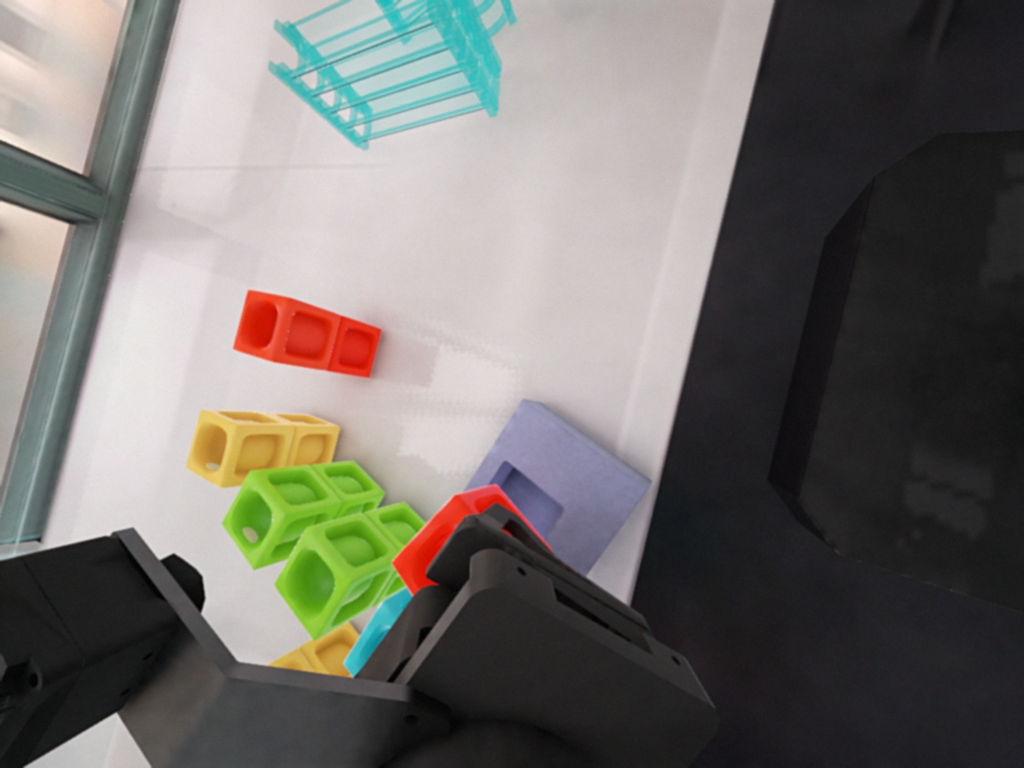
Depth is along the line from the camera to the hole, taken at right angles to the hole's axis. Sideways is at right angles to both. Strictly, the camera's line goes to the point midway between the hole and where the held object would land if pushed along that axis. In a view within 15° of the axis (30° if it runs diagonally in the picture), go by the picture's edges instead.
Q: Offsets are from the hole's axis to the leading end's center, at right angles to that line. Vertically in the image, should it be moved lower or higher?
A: Higher
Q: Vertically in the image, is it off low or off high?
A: Low
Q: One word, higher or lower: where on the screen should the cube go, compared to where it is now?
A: higher
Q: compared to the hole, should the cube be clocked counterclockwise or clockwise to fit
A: counterclockwise
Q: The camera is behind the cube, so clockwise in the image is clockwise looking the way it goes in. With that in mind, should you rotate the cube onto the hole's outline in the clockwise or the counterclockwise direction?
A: Rotate it in the counterclockwise direction.
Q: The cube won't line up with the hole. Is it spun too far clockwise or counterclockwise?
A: It's spun 10° too far clockwise.
